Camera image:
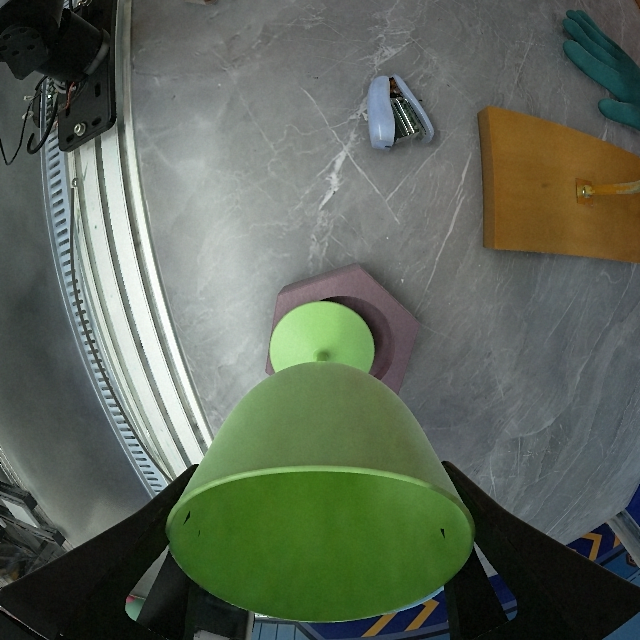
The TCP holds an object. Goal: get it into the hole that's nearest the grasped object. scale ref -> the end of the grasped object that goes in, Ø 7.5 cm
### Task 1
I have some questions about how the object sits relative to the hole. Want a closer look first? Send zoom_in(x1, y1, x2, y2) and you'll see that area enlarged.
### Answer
zoom_in(130, 220, 520, 610)
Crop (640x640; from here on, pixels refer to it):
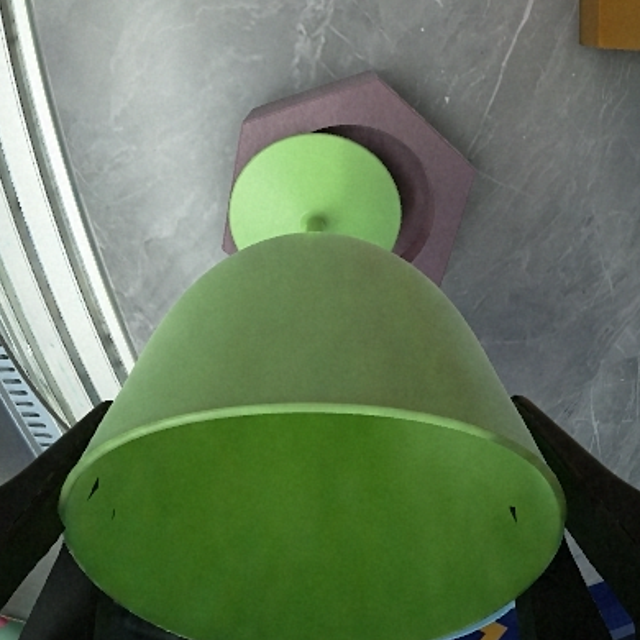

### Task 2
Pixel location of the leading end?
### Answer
(315,217)

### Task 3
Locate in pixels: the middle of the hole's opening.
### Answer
(347,212)

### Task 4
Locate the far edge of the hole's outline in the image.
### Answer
(349,289)

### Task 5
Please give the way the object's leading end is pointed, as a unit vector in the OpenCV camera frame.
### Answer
[0.01, -0.26, 0.96]

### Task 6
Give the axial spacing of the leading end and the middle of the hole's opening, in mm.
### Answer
2.4 mm

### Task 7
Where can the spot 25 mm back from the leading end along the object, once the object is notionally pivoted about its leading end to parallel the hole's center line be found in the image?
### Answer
(314,241)

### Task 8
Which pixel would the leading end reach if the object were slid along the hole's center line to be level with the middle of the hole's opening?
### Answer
(315,215)

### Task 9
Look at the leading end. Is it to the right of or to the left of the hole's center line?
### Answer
left

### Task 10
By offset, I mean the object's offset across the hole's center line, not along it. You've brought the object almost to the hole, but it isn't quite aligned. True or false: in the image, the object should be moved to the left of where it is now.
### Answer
False

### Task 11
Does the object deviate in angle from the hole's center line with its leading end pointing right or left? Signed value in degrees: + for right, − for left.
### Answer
-0.6

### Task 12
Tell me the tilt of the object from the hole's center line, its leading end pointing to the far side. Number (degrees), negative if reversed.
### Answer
0.6
